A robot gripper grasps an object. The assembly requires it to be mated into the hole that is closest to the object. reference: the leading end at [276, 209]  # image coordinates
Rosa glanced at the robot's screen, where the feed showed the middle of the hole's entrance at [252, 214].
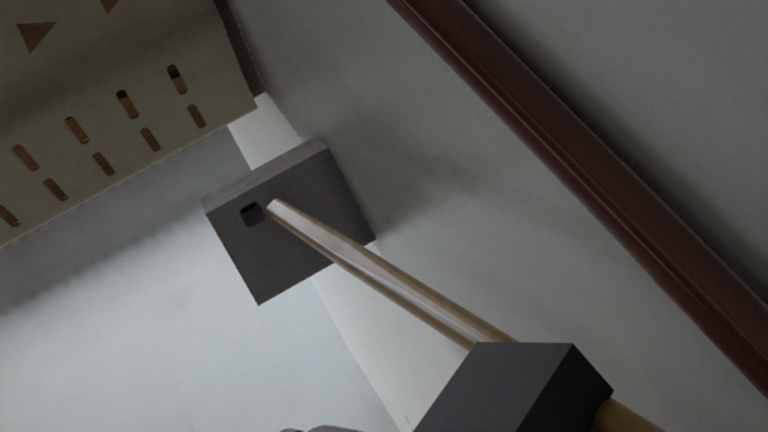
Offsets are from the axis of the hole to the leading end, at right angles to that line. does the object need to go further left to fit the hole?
yes

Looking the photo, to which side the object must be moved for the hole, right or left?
Left

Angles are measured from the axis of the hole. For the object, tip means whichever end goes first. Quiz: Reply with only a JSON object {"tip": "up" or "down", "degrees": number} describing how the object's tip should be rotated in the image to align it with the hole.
{"tip": "up", "degrees": 3}

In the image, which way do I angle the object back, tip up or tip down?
Tip up

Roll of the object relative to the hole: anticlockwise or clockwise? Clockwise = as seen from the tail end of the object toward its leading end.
Anticlockwise

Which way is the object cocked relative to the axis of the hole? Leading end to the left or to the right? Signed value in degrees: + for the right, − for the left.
-3

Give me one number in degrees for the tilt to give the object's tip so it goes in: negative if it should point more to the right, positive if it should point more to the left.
-3°

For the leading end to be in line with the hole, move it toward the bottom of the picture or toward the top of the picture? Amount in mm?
Down, 6.0 mm

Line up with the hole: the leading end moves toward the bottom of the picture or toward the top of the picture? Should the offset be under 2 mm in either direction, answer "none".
Down
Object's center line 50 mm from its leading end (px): [309, 230]
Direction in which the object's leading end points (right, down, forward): [-0.29, -0.12, 0.95]
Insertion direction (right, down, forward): [-0.24, -0.17, 0.95]

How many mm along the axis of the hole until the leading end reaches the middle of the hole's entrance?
Can't tell exactly when looking along the axis: roughly 1 to 35 mm. A side view would settle it.
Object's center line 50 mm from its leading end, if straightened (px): [300, 239]
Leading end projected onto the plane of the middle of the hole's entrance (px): [267, 197]
